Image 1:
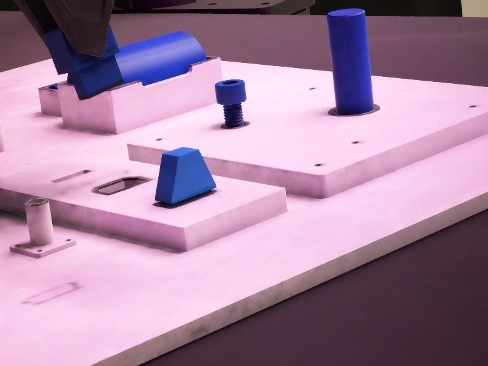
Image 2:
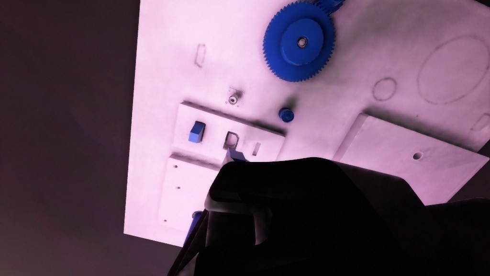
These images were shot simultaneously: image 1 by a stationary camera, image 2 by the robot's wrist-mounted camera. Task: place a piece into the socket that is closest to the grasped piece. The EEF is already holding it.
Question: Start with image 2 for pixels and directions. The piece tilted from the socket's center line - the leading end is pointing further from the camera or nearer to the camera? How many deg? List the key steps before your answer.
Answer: Leading end at (230, 156)
10 mm back along its center line: (231, 161)
If it were straight, that would be at (229, 162)
The difference has a component of 1.1 px nearer to the camera
At about 1.05 px/mm, that's 1.1 / 1.05 = 1.0 mm
Its back end leans asin(1.0 / 10) = 6° that way, so its leading end points further from the camera
=> 6° further
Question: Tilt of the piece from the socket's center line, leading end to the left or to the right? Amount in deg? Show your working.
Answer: Leading end at (230, 156)
10 mm back along its center line: (231, 161)
If it were straight, that would be at (229, 162)
The difference has a component of 2.5 px to the right
At about 1.2 px/mm, that's 2.5 / 1.2 = 2.1 mm
Its back end leans asin(2.1 / 10) = 12° that way, so its leading end points to the left
=> 12° left
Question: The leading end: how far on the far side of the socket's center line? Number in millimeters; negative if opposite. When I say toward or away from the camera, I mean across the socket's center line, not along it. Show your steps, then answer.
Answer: Image 2: leading end at (230, 156), socket at (231, 142)
Image 1: leading end at (99, 91), socket at (119, 184)
Let g be the gap along the axis, d the offset away from image 2's camera, and s the offset to the right in image 2
s ≈ 2.4 mm
In image 2 it looks 13.0 mm out along the axis: 0.4 g + 0.92 d - 0.02 s = 13.0
In image 1 it looks 34.4 mm out along the axis: 0.96 g + 0.18 d + 0.2 s = 34.4
Solving: g = 35.6 mm, d = -1.3 mm
=> -1.3
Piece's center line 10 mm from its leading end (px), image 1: (90, 66)
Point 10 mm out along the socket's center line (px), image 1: (116, 158)
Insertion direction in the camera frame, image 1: [0.11, 0.96, 0.27]
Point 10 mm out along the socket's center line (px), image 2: (230, 145)
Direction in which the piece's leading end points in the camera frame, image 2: [-0.21, -0.31, 0.93]
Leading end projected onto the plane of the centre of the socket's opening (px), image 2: (233, 141)
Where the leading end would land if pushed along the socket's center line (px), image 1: (113, 185)
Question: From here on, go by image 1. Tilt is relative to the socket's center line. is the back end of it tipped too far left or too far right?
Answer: left
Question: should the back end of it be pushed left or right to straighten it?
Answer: right
